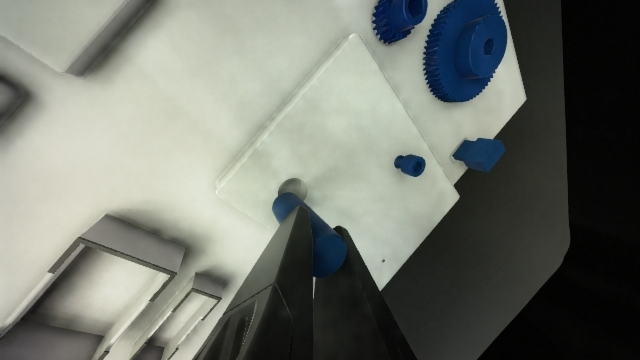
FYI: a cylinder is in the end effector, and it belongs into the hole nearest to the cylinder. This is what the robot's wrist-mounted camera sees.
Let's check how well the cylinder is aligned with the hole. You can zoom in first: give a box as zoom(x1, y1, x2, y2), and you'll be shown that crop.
zoom(220, 150, 390, 320)
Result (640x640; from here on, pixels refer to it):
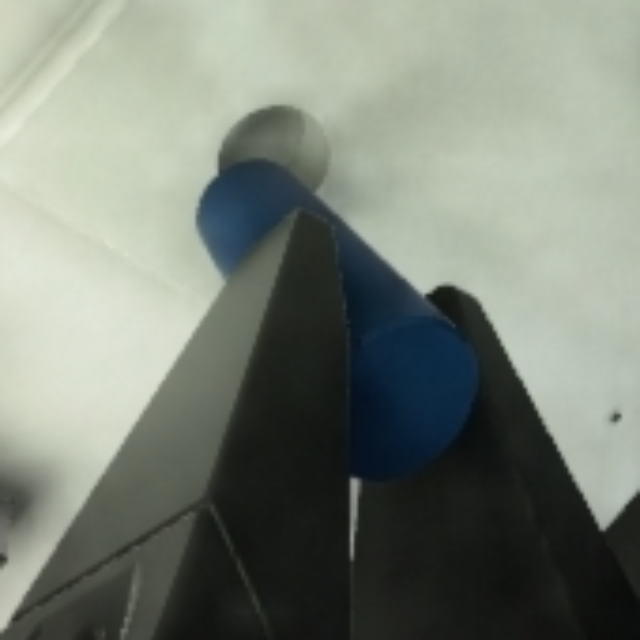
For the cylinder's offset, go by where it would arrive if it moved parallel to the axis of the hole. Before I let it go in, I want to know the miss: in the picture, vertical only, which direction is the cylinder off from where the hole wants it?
Down
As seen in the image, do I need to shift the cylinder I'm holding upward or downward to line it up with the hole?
upward
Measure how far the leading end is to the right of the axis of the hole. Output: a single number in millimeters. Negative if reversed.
-4.6
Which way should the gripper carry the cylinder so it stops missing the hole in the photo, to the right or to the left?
It should carry it to the right.
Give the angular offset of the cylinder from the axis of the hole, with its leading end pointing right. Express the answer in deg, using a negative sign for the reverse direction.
-3
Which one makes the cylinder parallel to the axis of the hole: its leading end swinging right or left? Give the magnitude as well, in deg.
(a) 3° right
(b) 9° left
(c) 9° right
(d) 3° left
a
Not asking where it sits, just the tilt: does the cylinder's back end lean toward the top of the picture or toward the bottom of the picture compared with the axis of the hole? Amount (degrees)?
up, 4°
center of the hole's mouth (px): (276,161)
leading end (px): (251,211)
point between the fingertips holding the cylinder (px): (345,268)
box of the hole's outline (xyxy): [218, 106, 330, 213]
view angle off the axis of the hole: 26°
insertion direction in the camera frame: [-0.37, -0.30, 0.88]
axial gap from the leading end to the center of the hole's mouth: 2.8 mm
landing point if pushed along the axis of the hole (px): (247,203)
